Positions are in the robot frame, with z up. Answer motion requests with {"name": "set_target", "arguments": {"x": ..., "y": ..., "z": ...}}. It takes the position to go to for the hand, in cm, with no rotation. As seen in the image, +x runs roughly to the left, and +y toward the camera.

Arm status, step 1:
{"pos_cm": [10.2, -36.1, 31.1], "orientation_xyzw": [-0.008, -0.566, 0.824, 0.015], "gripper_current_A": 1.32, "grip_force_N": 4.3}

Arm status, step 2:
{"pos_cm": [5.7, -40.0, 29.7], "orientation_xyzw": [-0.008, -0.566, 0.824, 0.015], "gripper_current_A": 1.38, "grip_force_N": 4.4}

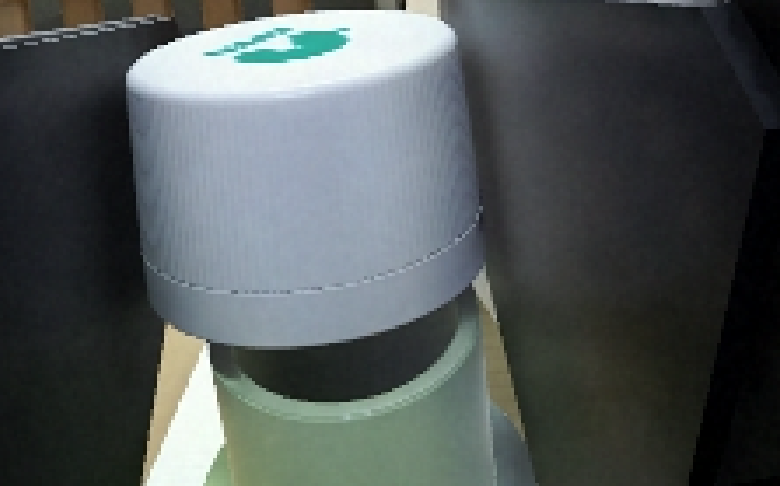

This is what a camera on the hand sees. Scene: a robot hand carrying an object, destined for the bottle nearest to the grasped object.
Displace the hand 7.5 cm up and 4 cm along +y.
{"name": "set_target", "arguments": {"x": 5.7, "y": -36.0, "z": 37.2}}

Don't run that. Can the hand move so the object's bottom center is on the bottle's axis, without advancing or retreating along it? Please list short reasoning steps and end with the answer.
Now at [5.7, -40.0, 29.7]
Move by [-0.2, 0.1, 0.0]
x: 5.7 - 0.2 = 5.5
y: -40.0 + 0.1 = -39.9
z: 29.7 + 0.0 = 29.7
=> {"name": "set_target", "arguments": {"x": 5.5, "y": -39.9, "z": 29.7}}

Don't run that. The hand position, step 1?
[10.2, -36.1, 31.1]
